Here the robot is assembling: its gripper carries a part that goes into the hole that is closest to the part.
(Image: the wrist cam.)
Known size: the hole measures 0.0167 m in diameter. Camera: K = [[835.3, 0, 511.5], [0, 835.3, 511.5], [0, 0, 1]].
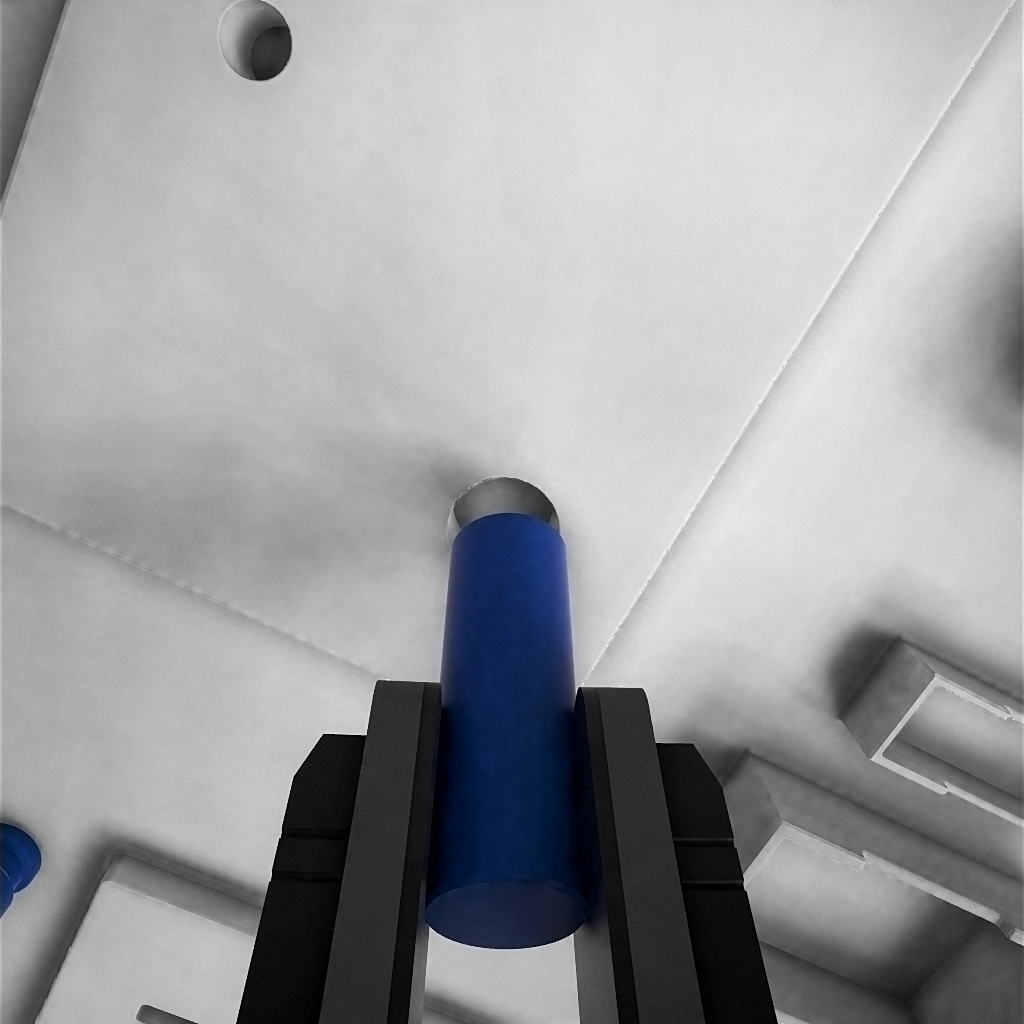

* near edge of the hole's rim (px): [502, 477]
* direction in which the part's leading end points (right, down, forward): [0.01, -0.67, 0.75]
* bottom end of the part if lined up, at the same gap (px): [503, 557]
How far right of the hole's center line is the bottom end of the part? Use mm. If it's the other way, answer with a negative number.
+0.7
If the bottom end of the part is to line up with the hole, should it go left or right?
left
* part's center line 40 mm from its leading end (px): [505, 825]
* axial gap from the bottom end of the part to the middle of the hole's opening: 10.9 mm
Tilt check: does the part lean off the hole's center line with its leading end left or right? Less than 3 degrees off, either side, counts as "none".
none
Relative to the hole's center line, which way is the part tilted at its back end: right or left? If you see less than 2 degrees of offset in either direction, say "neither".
neither
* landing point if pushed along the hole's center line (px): [508, 527]
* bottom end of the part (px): [508, 553]
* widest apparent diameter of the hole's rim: 111 px
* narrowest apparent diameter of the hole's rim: 103 px
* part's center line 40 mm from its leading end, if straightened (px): [512, 708]
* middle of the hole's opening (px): [503, 531]
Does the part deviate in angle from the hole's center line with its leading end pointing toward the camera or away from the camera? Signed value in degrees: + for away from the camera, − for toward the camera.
-23
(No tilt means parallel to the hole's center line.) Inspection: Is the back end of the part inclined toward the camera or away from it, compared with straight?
The back end is inclined 23° away from the camera.
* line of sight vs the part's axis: 45 degrees
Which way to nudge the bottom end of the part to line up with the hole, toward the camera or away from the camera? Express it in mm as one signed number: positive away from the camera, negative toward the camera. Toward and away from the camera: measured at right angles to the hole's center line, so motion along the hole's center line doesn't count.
+0.6
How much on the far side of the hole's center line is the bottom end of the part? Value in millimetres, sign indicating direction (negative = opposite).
-0.6
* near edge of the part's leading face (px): [507, 510]
